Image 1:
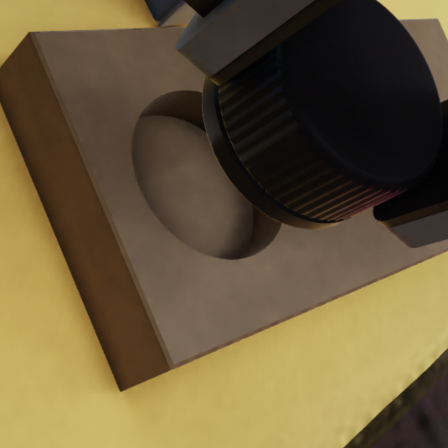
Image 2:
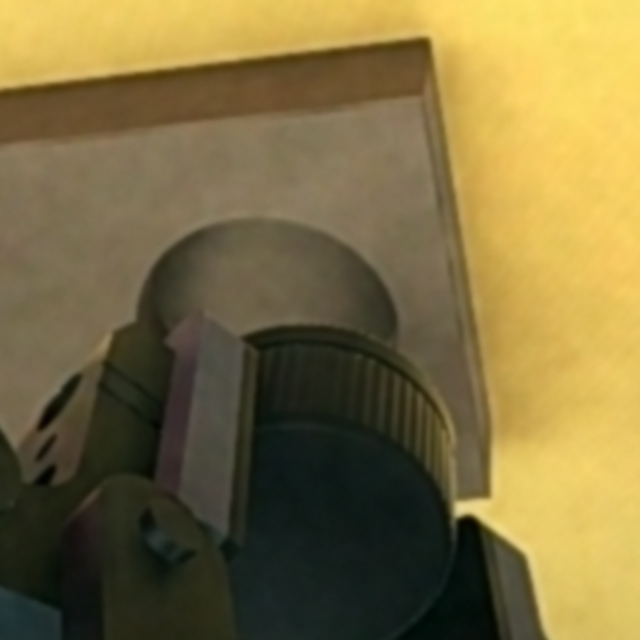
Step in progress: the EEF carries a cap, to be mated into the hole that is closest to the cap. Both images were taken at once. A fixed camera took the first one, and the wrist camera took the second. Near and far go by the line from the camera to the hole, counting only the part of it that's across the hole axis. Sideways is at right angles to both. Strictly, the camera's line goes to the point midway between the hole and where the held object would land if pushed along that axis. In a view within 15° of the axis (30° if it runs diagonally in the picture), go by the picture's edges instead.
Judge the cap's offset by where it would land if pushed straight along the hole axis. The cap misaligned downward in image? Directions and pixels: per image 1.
Yes

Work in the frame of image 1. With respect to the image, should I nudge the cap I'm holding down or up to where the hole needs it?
up

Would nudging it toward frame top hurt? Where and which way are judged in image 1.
No

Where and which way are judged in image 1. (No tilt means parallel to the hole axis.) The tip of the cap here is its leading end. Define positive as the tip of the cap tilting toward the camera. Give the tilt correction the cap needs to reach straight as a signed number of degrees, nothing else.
3

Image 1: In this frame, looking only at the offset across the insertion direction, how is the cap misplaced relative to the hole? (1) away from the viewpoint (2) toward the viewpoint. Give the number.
2

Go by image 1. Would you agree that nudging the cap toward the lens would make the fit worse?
Yes

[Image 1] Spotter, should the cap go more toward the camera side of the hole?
No
